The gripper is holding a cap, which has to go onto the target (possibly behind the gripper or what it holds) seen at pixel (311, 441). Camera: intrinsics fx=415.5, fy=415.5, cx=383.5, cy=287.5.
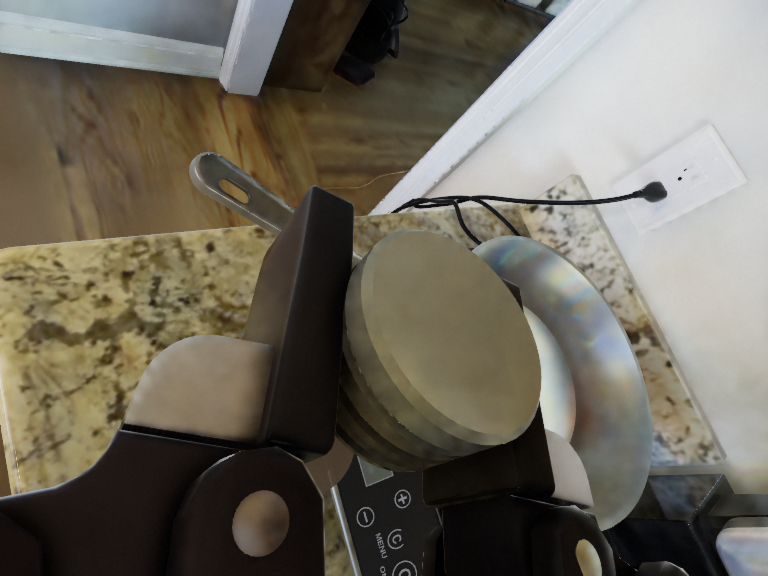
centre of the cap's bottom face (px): (391, 367)
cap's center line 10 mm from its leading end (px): (431, 342)
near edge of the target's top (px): (262, 457)
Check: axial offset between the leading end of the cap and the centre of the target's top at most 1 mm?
no
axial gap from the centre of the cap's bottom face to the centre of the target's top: 50.3 mm
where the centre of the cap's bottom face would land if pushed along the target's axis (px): (288, 411)
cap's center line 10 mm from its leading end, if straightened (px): (429, 352)
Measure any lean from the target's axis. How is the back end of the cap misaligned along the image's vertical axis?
Tilted up
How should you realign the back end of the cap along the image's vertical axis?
Tilt it down
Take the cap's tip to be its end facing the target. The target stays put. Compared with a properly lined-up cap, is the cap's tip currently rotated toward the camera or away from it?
The tip is rotated 7° toward the camera.
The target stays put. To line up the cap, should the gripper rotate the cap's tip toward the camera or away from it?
Rotate the tip 7° away from the camera.
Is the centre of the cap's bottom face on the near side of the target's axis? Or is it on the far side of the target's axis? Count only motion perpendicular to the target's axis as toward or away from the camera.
near side
